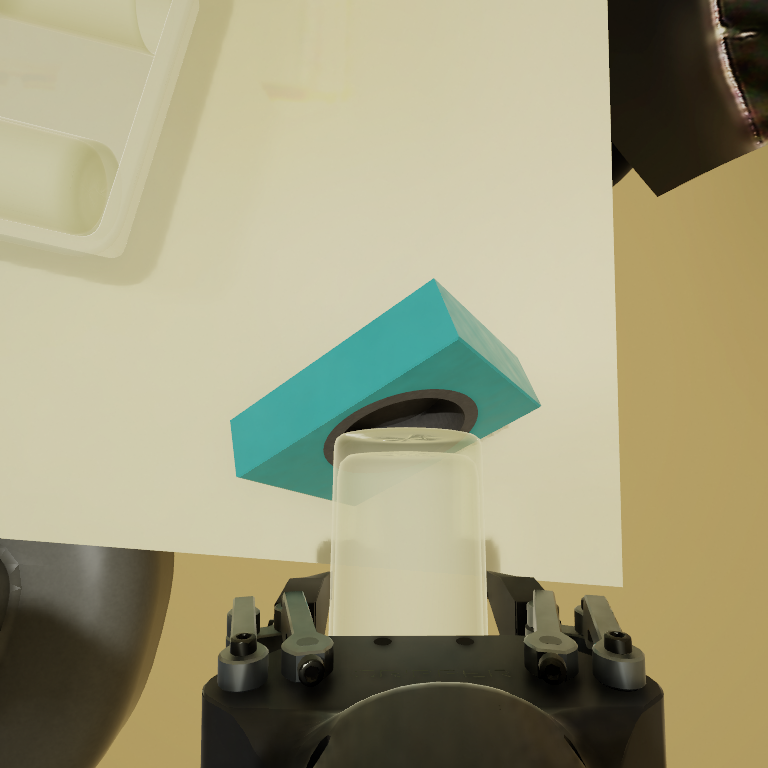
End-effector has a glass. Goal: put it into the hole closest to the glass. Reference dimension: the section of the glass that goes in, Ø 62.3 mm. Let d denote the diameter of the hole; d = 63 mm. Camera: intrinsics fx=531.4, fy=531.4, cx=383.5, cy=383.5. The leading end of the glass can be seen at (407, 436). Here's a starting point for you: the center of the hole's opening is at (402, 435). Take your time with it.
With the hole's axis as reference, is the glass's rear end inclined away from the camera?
Yes

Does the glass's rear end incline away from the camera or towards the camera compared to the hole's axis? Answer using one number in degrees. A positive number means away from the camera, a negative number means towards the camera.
19

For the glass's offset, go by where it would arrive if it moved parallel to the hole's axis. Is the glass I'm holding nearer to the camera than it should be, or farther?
It's nearer than it should be.

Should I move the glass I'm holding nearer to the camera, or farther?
I should move it farther.

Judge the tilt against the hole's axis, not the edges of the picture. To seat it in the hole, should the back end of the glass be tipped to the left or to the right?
right

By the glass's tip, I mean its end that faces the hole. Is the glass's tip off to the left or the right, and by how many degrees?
The right, 17°

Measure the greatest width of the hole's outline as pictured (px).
131 px

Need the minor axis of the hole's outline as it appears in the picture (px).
60 px

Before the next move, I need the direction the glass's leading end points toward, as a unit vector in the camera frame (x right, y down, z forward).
[0.01, -0.98, 0.22]

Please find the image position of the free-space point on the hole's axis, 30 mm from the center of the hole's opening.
(419, 492)

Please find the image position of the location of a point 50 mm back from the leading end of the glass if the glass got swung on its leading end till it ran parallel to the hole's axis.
(443, 549)

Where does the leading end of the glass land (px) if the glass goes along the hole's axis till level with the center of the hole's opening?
(399, 409)
